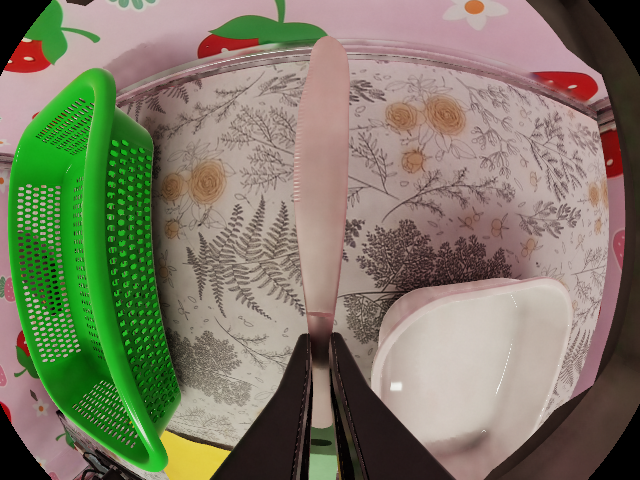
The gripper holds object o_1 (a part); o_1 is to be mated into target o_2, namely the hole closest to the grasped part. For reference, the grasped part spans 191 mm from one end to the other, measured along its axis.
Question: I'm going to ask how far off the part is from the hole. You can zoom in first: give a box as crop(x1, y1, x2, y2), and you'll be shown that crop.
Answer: crop(240, 340, 380, 480)
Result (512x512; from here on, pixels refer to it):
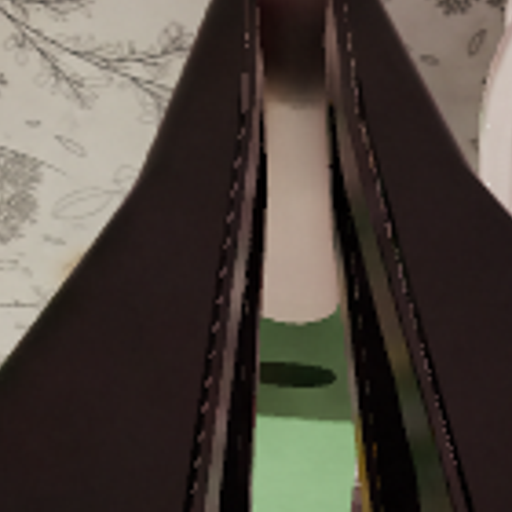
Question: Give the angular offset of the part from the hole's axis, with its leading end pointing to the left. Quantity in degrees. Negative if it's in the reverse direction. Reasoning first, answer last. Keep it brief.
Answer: Leading end at (290, 319)
50 mm back along its center line: (292, 165)
If it were straight, that would be at (295, 95)
The difference has a component of 1.6 px to the left
At about 7.12 px/mm, that's 1.6 / 7.12 = 0.2 mm
Its tail end leans asin(0.2 / 50) = 0° that way
Answer: 0
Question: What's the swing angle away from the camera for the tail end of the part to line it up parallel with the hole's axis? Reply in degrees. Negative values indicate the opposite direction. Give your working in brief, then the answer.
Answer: Leading end at (290, 319)
50 mm back along its center line: (292, 165)
If it were straight, that would be at (295, 95)
The difference has a component of 57.8 px nearer to the camera
At about 3.87 px/mm, that's 57.8 / 3.87 = 14.9 mm
Its tail end leans asin(14.9 / 50) = 17° that way, so its leading end points further from the camera
Answer: 17
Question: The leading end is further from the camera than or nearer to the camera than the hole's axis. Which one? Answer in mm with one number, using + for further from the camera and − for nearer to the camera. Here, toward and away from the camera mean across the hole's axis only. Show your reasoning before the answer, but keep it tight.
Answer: Leading end at (290, 319), hole at (288, 374)
Gap along the axis ≈ 22.4 mm
Pushed straight in, it lands at (288, 393)
Its miss has a component of 18.5 px nearer to the camera
Scale that way ≈ 3.7 px/mm
Offset = 18.5 / 3.7 = 5.0 mm
Answer: -5.0
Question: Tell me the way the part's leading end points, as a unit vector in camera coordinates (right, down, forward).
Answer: [-0.01, 0.93, 0.36]
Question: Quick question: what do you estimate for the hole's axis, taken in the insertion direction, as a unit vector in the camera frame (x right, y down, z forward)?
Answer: [-0.02, 1.00, 0.06]
